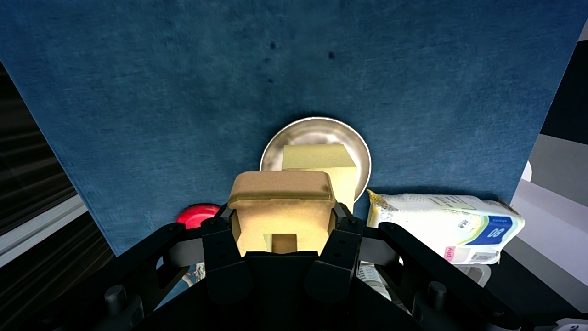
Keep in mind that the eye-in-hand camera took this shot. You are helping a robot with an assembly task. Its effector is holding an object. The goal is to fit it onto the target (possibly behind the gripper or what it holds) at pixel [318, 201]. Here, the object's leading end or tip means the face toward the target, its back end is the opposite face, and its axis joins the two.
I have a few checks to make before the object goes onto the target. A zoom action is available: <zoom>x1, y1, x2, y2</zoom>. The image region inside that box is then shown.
<zoom>130, 90, 370, 330</zoom>
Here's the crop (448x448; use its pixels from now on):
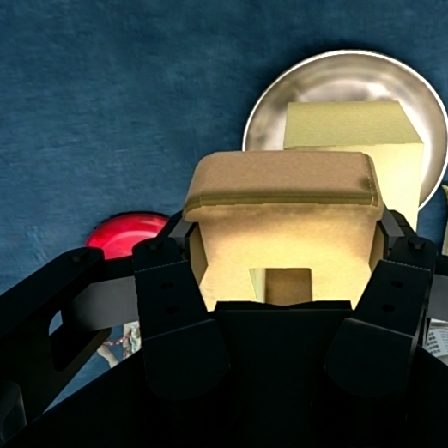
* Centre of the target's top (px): (352, 207)
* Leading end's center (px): (286, 236)
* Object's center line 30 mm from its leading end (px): (284, 295)
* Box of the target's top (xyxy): [283, 146, 429, 260]
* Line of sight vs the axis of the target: 34.6°
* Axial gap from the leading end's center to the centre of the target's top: 20.1 mm
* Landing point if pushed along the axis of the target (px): (287, 212)
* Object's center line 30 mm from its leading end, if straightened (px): (284, 284)

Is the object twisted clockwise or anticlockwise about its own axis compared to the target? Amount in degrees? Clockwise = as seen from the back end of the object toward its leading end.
Clockwise, 0.1°

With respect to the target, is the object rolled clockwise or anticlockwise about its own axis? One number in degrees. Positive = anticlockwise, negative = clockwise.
-0.1

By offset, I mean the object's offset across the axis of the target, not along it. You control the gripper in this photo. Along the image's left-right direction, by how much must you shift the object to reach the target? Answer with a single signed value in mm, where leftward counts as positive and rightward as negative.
-33.8 mm

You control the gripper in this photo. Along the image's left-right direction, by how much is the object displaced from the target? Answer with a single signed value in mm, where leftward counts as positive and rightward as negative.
+33.8 mm

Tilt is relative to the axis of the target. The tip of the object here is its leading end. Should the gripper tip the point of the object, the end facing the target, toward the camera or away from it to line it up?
Away from it

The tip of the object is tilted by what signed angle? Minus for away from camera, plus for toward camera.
+12.9°

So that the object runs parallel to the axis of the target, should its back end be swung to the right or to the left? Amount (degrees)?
Right, 1.2°

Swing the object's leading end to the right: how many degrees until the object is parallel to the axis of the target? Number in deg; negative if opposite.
-1.2
